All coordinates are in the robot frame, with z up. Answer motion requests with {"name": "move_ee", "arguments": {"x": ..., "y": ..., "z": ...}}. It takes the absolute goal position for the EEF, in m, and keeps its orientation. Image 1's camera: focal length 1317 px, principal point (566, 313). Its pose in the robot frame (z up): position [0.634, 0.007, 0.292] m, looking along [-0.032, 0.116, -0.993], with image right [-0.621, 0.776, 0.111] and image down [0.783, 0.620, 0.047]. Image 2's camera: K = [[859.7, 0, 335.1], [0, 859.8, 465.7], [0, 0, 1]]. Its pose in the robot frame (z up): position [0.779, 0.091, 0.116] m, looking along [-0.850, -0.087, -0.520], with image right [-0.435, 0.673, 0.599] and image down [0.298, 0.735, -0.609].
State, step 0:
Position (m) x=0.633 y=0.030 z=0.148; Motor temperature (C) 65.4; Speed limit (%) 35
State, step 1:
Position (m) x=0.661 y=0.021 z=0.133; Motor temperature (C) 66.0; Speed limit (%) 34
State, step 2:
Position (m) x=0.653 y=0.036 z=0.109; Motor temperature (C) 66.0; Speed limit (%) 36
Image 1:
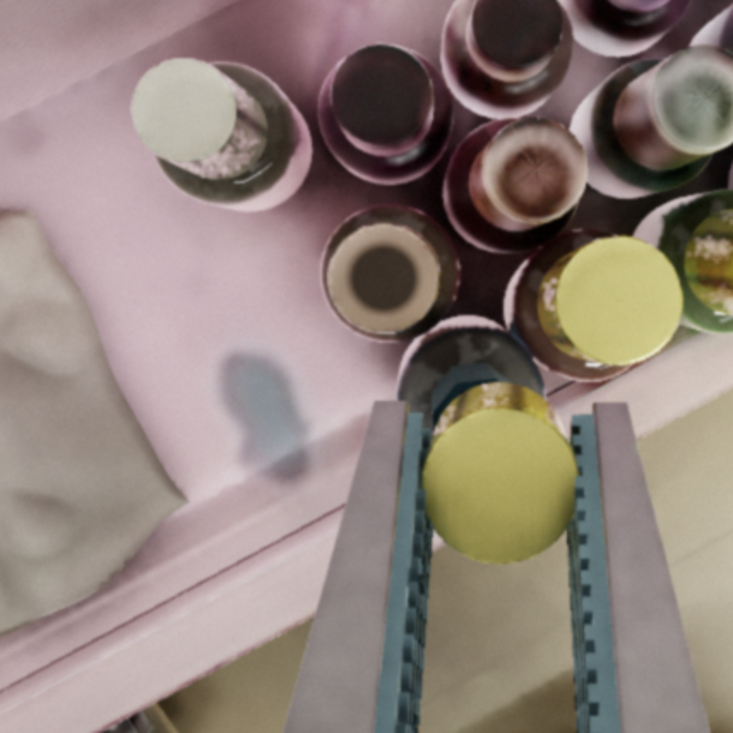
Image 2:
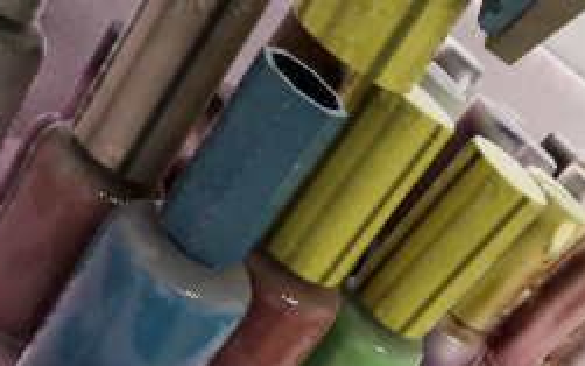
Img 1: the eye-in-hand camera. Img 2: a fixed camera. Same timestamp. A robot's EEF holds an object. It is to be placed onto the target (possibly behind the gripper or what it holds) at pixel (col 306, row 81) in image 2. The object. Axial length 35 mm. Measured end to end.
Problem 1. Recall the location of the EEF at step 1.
x=0.661 y=0.021 z=0.133
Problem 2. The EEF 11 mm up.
{"name": "move_ee", "arguments": {"x": 0.653, "y": 0.036, "z": 0.120}}
